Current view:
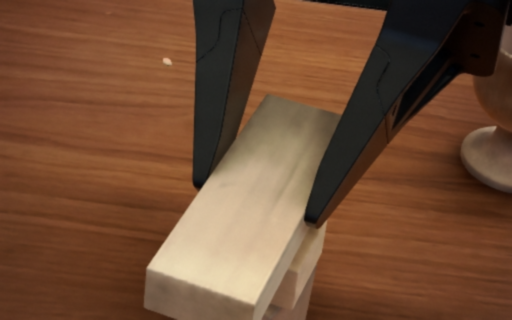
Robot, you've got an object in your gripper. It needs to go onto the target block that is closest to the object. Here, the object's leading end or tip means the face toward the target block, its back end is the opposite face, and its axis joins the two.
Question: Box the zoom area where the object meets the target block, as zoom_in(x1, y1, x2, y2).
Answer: zoom_in(100, 50, 370, 320)
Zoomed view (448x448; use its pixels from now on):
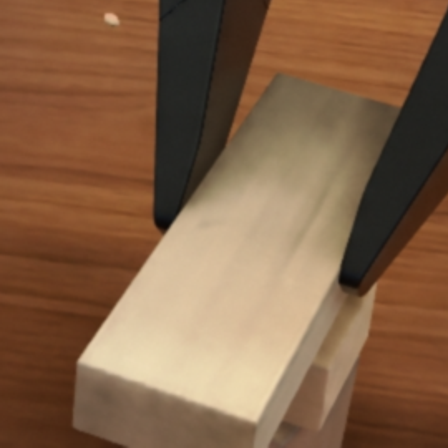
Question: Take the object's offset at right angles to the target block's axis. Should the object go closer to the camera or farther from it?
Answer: Farther
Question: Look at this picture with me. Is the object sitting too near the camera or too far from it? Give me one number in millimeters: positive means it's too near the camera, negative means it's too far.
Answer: +4.4 mm
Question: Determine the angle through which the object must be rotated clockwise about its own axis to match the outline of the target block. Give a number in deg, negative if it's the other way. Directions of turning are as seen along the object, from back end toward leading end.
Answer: +1
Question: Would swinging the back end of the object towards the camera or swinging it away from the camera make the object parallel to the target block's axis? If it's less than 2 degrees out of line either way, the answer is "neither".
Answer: neither
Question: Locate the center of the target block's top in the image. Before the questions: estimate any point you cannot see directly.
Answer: [277, 293]
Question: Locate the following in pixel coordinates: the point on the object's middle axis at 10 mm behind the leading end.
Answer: [264, 244]
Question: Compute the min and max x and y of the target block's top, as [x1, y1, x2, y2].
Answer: [167, 223, 382, 371]
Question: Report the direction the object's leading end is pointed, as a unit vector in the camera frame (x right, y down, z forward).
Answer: [-0.11, 0.79, 0.60]
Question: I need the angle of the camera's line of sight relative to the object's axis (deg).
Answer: 50 degrees
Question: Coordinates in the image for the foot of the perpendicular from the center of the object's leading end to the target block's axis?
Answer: [280, 276]
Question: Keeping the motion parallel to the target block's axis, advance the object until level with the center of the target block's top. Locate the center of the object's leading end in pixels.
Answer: [255, 307]
